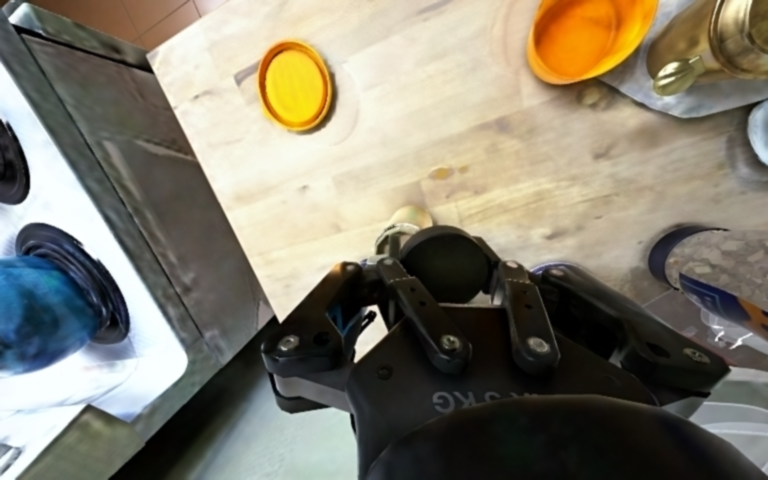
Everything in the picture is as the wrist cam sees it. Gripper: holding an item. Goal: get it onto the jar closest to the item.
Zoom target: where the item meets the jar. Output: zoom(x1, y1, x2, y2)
zoom(310, 90, 570, 350)
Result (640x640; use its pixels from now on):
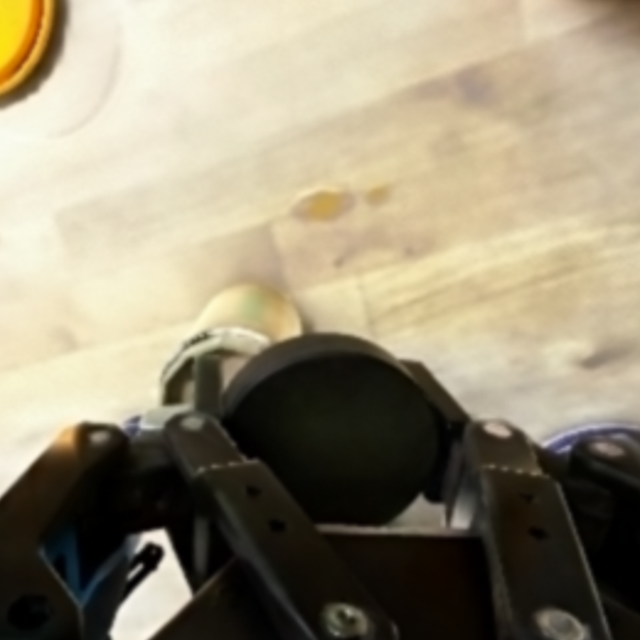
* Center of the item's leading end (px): (317, 428)
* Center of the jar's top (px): (226, 413)
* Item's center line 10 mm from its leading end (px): (324, 448)
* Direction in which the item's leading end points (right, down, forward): [0.04, -0.38, 0.92]
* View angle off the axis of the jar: 23.3°
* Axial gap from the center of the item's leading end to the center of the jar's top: 29.2 mm
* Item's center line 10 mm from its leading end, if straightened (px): (318, 445)
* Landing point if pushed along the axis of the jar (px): (314, 387)
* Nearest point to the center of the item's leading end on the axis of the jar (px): (213, 455)

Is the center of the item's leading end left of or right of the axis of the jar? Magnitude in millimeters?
24.7 mm right

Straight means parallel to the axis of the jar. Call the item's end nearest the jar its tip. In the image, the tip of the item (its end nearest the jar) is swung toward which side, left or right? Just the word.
left

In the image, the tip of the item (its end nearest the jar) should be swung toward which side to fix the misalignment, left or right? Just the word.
right

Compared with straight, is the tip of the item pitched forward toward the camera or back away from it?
The tip is pitched forward toward the camera.

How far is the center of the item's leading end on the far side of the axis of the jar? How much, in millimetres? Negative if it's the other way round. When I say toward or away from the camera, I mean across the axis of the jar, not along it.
-11.9
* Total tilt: 9.6°
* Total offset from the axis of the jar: 27.4 mm
